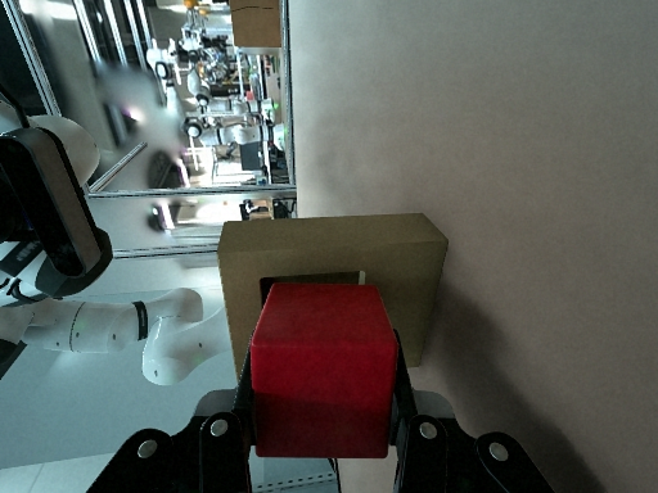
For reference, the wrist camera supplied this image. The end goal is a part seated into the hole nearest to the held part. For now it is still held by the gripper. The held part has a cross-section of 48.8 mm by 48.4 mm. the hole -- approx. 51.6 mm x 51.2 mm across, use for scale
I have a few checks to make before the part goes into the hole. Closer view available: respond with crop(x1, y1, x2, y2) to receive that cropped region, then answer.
crop(170, 190, 470, 490)
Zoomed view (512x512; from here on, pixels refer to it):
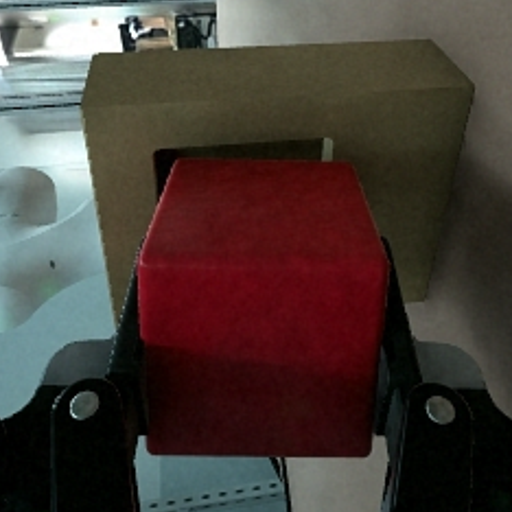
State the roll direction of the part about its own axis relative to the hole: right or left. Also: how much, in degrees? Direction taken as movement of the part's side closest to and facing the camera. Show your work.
Across its leading end, its midline runs from (176, 235) to (347, 238)
Matched to the hole, that would run from (176, 237) to (347, 237)
So it's rolled about 1° right
Answer: 1° right
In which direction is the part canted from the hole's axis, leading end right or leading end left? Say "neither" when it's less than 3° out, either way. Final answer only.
Right
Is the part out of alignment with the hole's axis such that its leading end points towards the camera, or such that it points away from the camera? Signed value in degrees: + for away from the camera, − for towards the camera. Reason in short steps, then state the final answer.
If it were straight, the part would be seen about 45° from end-on
It's seen about 30° from end-on
Its back end leans 45 - 30 = 15° towards the camera, so its leading end points away from the camera
Answer: 15
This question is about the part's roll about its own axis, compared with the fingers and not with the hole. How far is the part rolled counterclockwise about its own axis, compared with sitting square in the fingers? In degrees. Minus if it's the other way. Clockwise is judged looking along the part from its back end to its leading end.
0
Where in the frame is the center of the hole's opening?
(244, 213)
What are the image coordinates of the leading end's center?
(262, 237)
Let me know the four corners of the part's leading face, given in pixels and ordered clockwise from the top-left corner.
(174, 155), (353, 159), (342, 311), (178, 309)
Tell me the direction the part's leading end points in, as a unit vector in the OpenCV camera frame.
[-0.01, -0.29, 0.96]
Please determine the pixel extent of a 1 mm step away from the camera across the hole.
2.5
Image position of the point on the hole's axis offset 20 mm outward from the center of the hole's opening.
(253, 263)
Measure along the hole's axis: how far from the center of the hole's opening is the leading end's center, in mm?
12.9 mm
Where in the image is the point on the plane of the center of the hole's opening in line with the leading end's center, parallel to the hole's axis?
(256, 207)
